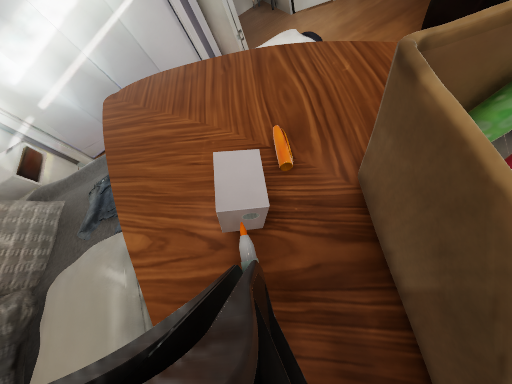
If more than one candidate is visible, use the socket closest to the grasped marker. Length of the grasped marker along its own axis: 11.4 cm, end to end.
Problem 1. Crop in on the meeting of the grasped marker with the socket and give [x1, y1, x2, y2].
[180, 170, 280, 270]
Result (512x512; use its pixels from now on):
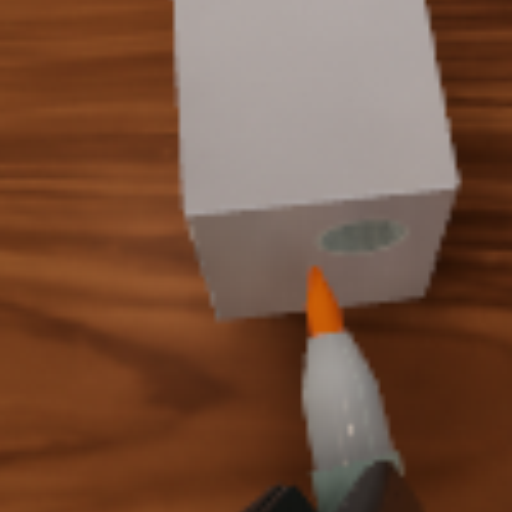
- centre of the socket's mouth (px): (362,237)
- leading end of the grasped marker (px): (313,264)
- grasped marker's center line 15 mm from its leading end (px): (336,377)
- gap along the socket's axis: 4.6 mm
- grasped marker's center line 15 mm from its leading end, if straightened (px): (325,376)
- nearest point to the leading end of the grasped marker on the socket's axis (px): (366,268)
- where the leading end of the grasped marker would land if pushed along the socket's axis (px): (310,233)
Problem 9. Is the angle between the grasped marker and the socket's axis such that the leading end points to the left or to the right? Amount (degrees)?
5° left
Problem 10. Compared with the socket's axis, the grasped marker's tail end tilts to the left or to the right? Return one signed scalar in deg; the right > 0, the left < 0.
5
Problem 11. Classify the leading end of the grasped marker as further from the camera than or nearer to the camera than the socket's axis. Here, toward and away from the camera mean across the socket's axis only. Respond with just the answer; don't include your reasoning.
nearer
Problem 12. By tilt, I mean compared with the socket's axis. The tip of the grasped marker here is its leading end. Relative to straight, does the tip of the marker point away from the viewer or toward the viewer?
toward
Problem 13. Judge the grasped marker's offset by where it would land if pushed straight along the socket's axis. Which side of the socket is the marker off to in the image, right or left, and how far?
Left, 7.1 mm
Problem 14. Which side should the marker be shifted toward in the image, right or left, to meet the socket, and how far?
Right, 7.1 mm
